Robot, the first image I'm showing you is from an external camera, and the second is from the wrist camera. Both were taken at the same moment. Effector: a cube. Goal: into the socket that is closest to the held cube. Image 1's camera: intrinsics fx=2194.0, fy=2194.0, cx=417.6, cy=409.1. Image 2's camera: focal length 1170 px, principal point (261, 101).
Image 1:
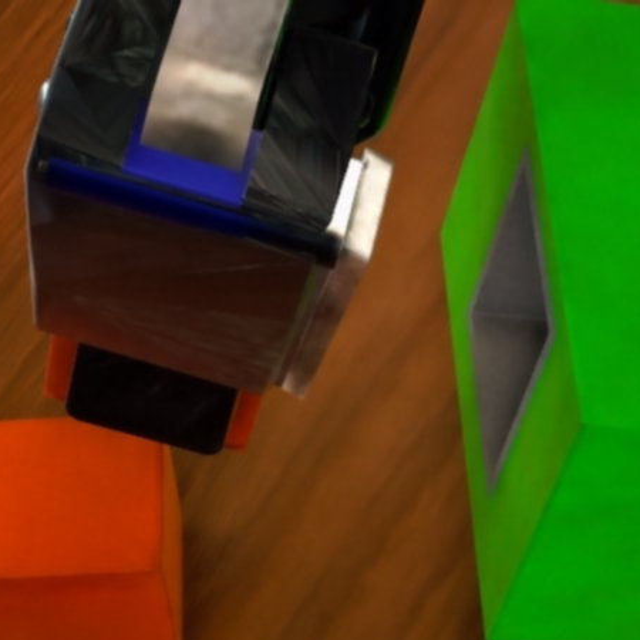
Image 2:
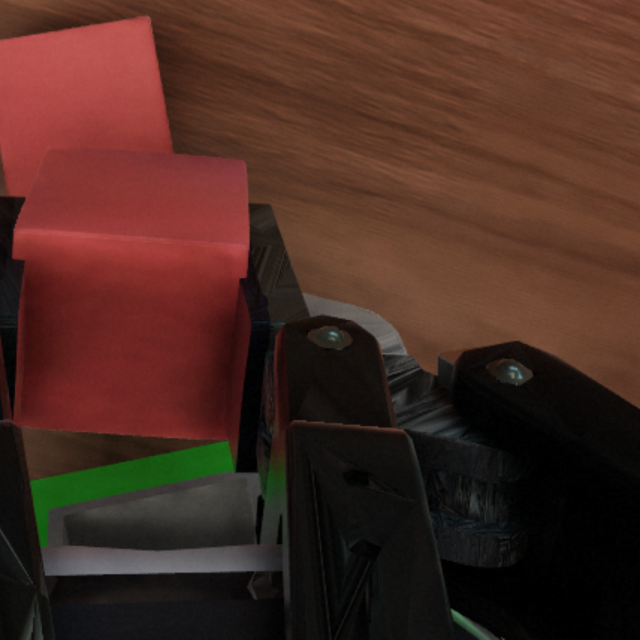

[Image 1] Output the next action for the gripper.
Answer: Tilt the cube's back end 11° down in the image and 7° toward the camera, pivoting on its leading end. Twist it 7° counterclockwise, as seen from its back end. Shift the cube 1.0 mm up in the image and 1.3 mm toward the camera. Then slide it straight in.

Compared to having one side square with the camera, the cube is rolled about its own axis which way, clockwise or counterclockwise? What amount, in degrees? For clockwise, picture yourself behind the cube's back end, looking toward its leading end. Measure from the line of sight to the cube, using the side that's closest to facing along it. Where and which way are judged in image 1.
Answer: counterclockwise, 35°
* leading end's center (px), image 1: (284, 311)
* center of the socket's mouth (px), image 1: (507, 322)
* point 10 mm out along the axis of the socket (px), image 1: (436, 316)
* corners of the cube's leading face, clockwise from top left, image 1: (326, 162), (281, 336), (244, 456), (287, 290)
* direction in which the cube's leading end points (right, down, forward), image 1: [0.96, 0.27, 0.09]
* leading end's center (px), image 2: (127, 374)
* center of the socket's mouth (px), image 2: (162, 560)
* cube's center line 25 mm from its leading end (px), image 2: (138, 212)
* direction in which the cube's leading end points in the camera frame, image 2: [-0.09, 0.95, 0.31]
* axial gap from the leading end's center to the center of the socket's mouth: 30.8 mm
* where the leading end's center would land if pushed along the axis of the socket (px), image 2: (162, 552)
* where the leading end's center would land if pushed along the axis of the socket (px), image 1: (504, 329)

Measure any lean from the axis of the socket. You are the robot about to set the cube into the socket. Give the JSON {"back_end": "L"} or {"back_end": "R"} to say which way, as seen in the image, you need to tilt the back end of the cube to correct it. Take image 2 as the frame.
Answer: {"back_end": "L"}
